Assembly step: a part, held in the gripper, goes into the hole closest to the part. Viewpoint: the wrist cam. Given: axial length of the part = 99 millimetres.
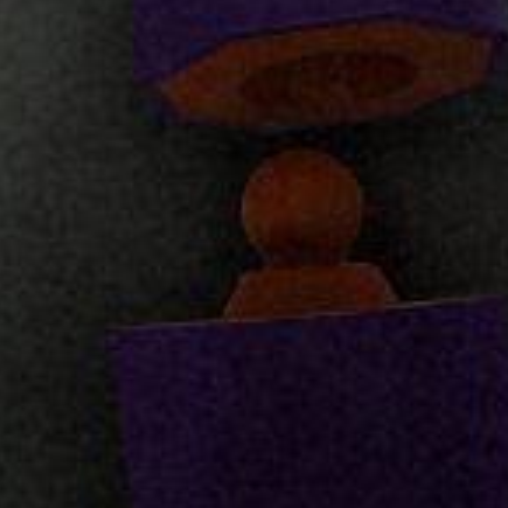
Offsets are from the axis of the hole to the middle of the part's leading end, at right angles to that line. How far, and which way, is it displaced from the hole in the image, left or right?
3.6 mm left

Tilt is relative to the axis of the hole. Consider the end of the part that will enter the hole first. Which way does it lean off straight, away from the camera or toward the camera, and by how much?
Toward the camera, 4°

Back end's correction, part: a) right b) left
a

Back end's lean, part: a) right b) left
b
